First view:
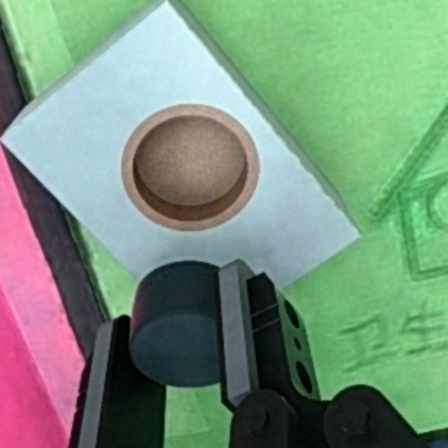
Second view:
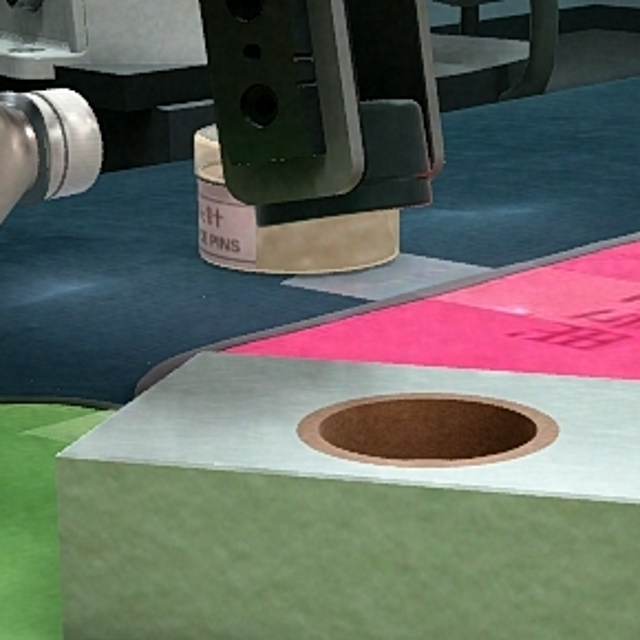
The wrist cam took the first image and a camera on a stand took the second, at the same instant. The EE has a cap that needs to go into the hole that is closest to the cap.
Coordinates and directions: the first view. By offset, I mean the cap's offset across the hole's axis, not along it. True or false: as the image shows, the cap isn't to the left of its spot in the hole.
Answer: False
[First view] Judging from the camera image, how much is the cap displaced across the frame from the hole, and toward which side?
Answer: 0.7 mm toward the left
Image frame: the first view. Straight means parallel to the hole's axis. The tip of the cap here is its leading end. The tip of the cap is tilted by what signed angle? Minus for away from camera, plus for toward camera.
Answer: +14°
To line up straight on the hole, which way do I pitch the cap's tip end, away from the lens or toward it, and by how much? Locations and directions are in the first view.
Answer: Away from the lens, 14°
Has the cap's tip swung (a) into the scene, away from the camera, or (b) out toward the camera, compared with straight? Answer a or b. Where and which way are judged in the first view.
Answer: b
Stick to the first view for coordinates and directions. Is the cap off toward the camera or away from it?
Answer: away
